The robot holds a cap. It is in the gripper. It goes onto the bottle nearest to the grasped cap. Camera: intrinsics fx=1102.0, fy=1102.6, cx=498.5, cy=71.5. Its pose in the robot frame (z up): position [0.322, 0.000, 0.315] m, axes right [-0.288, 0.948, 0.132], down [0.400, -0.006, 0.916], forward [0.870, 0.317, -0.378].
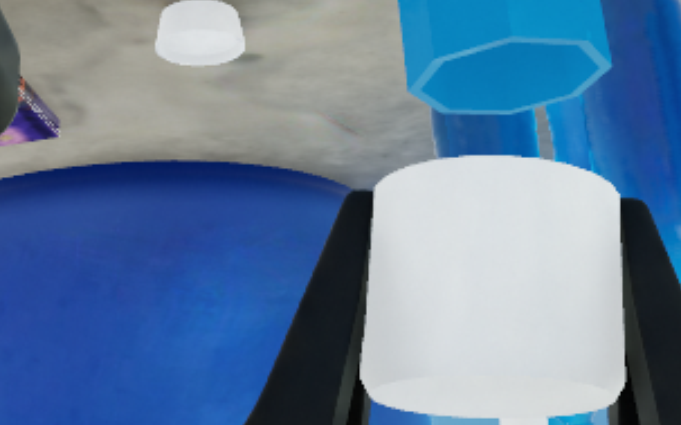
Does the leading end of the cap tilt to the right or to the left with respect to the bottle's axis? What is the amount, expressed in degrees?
right, 8.3°
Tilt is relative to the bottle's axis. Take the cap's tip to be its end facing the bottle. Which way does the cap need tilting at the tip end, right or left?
Left
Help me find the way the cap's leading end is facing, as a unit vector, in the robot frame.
[0.02, 0.16, -0.99]
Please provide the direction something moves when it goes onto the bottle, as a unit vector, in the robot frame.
[0.00, 0.00, -1.00]
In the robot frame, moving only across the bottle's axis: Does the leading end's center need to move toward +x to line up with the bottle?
no
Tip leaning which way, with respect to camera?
Away from the camera.
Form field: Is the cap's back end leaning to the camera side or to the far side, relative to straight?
The back end leans 4.2° to the camera side.
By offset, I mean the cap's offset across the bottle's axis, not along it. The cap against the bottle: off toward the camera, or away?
away
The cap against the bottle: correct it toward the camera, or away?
toward the camera
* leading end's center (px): [496, 201]
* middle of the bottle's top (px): [510, 79]
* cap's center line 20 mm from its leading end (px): [493, 363]
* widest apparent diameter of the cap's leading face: 247 px
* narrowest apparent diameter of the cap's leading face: 84 px
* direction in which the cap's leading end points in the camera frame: [0.02, -0.90, 0.44]
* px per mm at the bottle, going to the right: 8.1
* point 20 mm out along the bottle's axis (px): [533, 235]
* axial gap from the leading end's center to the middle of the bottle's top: 13 mm
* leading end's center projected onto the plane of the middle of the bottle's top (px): [482, 101]
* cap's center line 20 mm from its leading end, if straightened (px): [518, 364]
